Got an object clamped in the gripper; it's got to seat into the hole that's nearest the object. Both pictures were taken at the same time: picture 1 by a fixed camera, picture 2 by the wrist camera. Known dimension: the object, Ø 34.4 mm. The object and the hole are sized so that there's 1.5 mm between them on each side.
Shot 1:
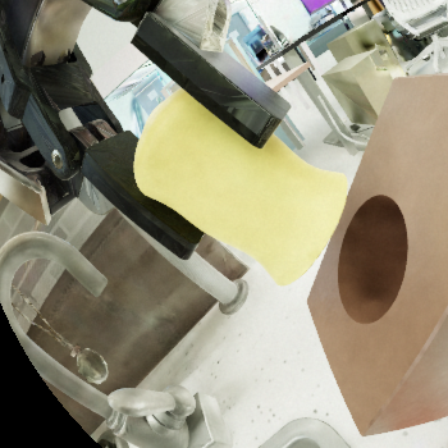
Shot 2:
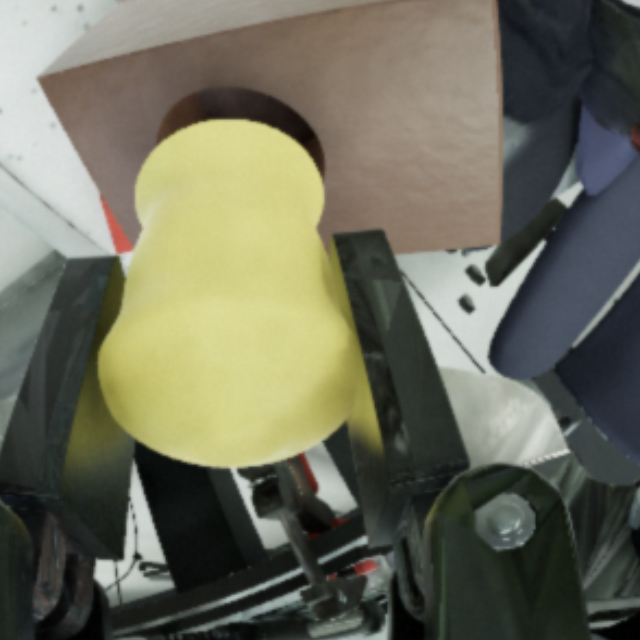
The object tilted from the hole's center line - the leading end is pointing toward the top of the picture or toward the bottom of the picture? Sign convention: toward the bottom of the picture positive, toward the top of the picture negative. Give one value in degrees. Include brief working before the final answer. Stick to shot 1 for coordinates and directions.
Leading end at (308, 228)
30 mm back along its center line: (211, 162)
If it were straight, that would be at (197, 193)
The difference has a component of 34.0 px toward the top of the picture
At about 4.08 px/mm, that's 34.0 / 4.08 = 8.3 mm
Its back end leans asin(8.3 / 30) = 16° that way, so its leading end points toward the bottom of the picture
Answer: +16

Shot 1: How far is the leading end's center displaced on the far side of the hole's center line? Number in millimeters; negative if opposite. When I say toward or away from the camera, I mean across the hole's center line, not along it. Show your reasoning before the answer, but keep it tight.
Shot 1: leading end at (308, 228), hole at (366, 258)
Shot 2: leading end at (229, 203), hole at (238, 162)
Let g be the gap along the axis, d the offset away from shot 1's camera, and s the offset downward in shot 1
s ≈ -4.8 mm
In shot 1 it looks 16.3 mm out along the axis: 0.87 g + 0.49 d + 0.02 s = 16.3
In shot 2 it looks 0.9 mm across the axis (right is positive): -0.84 d - 0.54 s = 0.9
Solving: g = 17.7 mm, d = 2.0 mm
Answer: +2.0
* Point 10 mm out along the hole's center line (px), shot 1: (333, 252)
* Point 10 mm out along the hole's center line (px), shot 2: (227, 192)
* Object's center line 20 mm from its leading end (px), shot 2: (229, 278)
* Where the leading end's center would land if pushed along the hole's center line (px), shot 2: (249, 146)
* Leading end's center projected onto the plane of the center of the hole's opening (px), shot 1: (366, 241)

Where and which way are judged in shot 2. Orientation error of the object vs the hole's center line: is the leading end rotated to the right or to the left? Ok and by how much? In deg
11° left

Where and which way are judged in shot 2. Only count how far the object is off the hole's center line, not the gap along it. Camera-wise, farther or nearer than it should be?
Nearer
